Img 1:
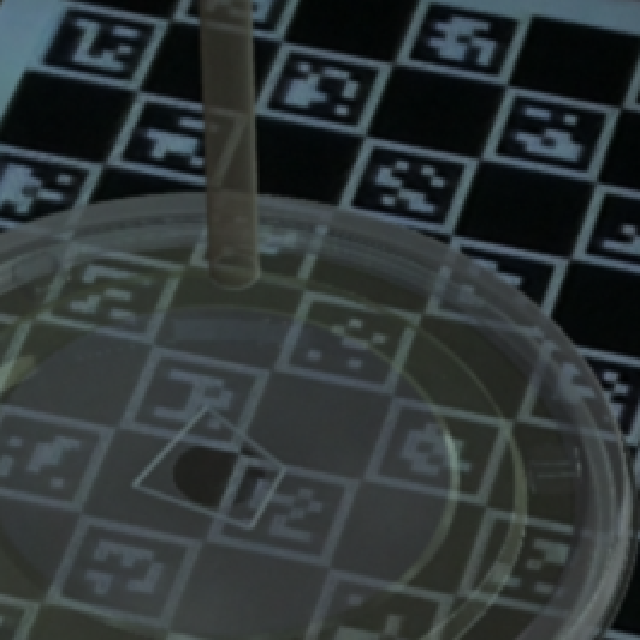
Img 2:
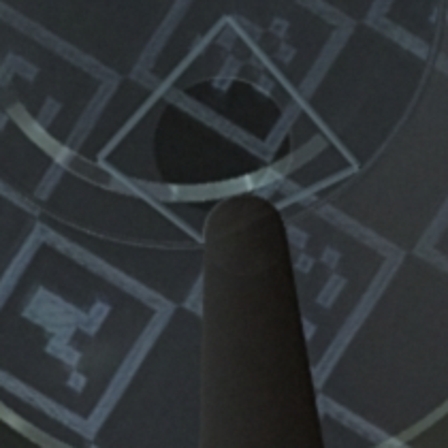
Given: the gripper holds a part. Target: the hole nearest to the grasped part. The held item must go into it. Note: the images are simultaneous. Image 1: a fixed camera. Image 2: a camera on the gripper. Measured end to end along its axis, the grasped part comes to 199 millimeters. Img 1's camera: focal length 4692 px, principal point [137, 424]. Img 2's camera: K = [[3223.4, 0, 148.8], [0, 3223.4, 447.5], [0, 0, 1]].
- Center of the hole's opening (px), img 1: [207, 465]
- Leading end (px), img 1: [234, 272]
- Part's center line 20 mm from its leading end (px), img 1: [230, 147]
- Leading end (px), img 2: [245, 234]
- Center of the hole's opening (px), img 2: [236, 134]
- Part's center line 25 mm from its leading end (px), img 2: [248, 283]
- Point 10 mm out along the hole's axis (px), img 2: [238, 156]
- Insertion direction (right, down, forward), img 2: [0.01, -0.26, 0.97]
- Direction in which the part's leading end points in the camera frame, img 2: [0.02, -0.19, 0.98]
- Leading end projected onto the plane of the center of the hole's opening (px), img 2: [236, 158]
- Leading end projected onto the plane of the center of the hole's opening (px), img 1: [223, 462]
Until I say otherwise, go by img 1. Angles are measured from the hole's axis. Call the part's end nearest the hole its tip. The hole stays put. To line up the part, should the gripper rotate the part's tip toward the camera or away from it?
Rotate the tip 2.0° toward the camera.
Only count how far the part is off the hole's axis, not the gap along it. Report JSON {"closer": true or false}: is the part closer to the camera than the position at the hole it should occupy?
{"closer": false}
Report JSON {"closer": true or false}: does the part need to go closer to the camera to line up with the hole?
{"closer": true}
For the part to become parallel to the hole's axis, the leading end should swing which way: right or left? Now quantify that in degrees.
3.7° left
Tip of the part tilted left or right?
Right
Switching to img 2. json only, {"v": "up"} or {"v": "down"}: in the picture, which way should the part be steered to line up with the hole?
{"v": "up"}
